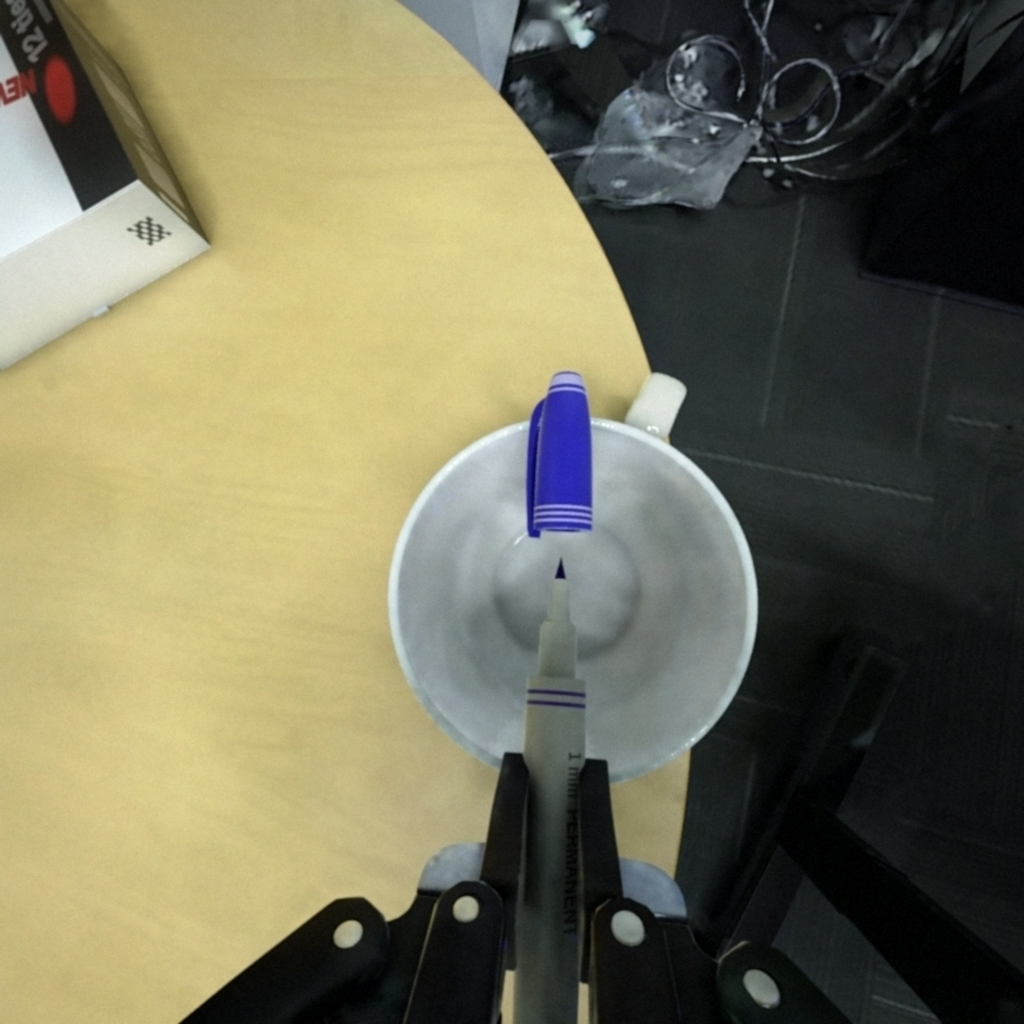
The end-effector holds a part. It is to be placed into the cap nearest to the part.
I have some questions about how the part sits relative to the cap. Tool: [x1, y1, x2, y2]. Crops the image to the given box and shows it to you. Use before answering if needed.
[480, 500, 630, 650]
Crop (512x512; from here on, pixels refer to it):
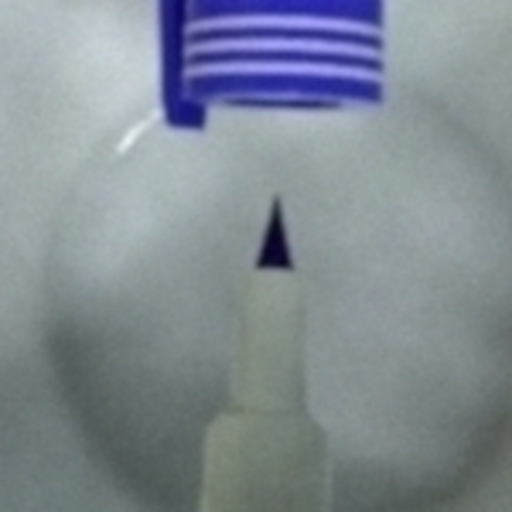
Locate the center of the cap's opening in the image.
(282,103)
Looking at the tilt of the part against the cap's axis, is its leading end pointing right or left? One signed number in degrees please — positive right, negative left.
0
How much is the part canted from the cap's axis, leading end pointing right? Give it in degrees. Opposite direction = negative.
0
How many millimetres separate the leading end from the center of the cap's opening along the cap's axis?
7.9 mm
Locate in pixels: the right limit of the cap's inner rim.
(343,105)
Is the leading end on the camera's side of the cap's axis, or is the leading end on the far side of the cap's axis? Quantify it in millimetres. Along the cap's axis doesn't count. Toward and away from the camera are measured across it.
Unclear from this view: probably between 18.0 mm to the camera's side and 3.0 mm to the camera's side. A closer look or another angle would help.
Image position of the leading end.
(277,187)
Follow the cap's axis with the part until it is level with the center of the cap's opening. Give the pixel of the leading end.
(279,97)
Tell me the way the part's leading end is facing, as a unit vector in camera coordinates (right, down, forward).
[0.07, -0.92, 0.38]
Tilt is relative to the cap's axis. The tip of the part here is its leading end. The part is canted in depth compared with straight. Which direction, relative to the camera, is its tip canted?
Away from the camera
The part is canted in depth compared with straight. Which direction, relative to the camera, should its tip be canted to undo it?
Toward the camera
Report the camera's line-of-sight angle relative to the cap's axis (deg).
85
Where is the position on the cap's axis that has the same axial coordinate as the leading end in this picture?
(280,190)
